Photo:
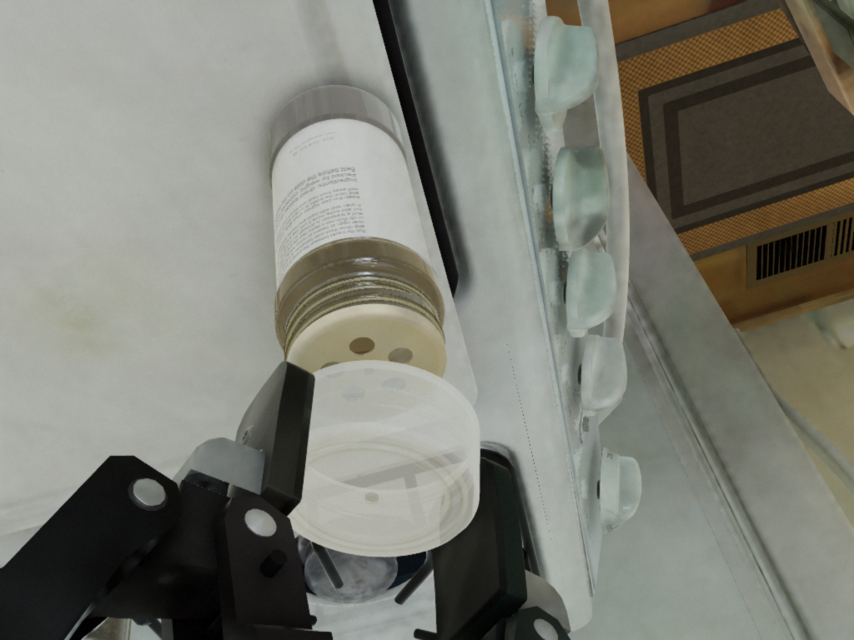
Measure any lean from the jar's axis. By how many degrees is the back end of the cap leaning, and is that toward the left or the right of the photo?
11°, toward the left.

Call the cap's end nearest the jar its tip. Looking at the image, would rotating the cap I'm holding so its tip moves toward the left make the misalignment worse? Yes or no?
No

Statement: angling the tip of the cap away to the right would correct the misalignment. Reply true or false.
false

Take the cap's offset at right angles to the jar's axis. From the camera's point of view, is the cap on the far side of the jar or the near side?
The near side

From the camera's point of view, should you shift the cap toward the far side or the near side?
The far side
